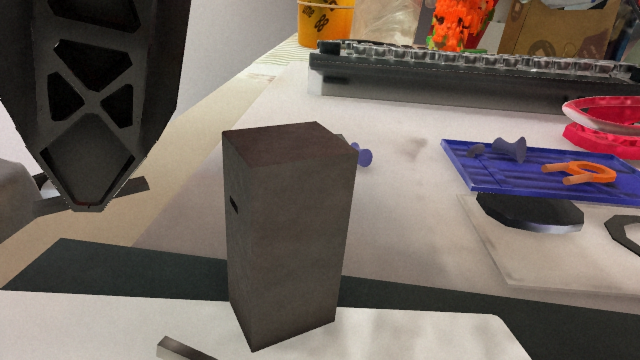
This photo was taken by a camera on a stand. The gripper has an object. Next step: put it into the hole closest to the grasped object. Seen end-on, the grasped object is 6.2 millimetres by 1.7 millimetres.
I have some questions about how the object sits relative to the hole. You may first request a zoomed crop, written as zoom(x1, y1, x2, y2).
zoom(0, 30, 300, 330)
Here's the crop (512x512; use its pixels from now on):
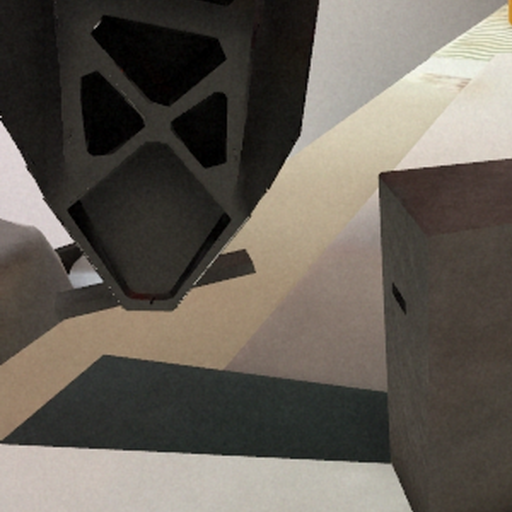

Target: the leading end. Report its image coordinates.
x=251, y=260

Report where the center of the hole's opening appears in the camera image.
x=398, y=297

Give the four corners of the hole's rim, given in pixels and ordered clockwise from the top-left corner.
x=391, y=279, x=405, y=301, x=405, y=315, x=392, y=293

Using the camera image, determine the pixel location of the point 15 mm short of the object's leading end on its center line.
x=132, y=289

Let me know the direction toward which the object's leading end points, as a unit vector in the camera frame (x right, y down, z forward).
[0.87, -0.26, 0.43]

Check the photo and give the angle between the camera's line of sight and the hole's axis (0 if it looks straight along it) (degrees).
76°

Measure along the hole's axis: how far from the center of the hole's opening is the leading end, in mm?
20.5 mm

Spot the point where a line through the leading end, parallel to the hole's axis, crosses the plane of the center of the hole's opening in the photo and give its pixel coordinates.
x=391, y=238

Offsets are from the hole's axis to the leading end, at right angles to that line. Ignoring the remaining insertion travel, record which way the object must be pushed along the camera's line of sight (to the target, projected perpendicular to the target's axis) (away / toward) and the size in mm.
Away, 2.5 mm

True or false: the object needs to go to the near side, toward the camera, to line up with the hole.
False

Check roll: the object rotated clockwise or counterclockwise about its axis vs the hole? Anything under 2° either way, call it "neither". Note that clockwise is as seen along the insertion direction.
counterclockwise

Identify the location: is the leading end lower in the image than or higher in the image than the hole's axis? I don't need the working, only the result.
higher

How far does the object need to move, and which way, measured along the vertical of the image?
9.5 mm toward the bottom

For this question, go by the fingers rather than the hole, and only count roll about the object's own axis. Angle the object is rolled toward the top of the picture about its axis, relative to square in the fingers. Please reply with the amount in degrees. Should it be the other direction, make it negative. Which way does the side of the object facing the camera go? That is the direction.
6

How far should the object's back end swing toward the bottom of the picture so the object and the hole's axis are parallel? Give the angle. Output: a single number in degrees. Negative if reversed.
-5

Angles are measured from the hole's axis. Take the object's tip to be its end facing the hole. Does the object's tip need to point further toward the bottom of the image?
Yes
